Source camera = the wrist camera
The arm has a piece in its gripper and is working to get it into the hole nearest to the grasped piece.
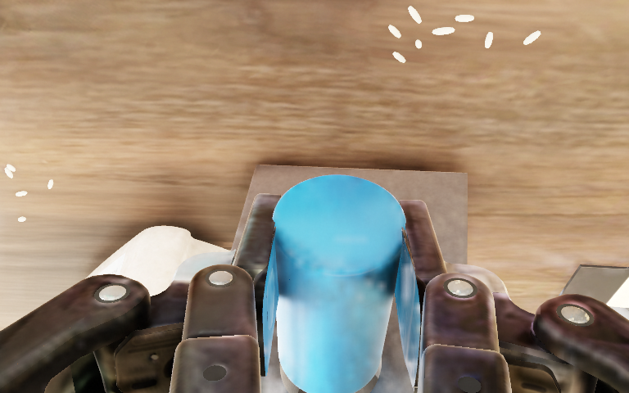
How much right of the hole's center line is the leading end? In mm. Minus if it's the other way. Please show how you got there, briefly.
Leading end at (329, 350), hole at (330, 361)
Gap along the axis ≈ 12.1 mm
Pushed straight in, it lands at (333, 366)
Its miss has a component of 2.0 px right
Scale that way ≈ 3.19 px/mm
Offset = 2.0 / 3.19 = 0.6 mm
So: 0.6
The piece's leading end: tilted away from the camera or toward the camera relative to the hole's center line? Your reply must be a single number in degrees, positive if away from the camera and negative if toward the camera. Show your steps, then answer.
Leading end at (329, 350)
50 mm back along its center line: (338, 244)
If it were straight, that would be at (307, 258)
The difference has a component of 8.0 px away from the camera
At about 3.54 px/mm, that's 8.0 / 3.54 = 2.3 mm
Its tail end leans asin(2.3 / 50) = 3° that way, so its leading end points toward the camera
So: -3
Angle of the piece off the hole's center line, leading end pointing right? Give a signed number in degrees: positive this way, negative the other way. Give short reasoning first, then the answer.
Leading end at (329, 350)
50 mm back along its center line: (338, 244)
If it were straight, that would be at (307, 258)
The difference has a component of 33.5 px right
At about 4.26 px/mm, that's 33.5 / 4.26 = 7.9 mm
Its tail end leans asin(7.9 / 50) = 9° that way, so its leading end points left
So: -9
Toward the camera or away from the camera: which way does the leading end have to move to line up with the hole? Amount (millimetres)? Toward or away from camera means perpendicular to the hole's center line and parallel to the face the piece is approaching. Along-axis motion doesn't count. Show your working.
Leading end at (329, 350), hole at (330, 361)
Gap along the axis ≈ 12.1 mm
Pushed straight in, it lands at (333, 366)
Its miss has a component of 6.3 px toward the camera
Scale that way ≈ 3.02 px/mm
Offset = 6.3 / 3.02 = 2.1 mm
So: Away, 2.1 mm
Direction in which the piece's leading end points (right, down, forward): [-0.02, 0.69, 0.73]
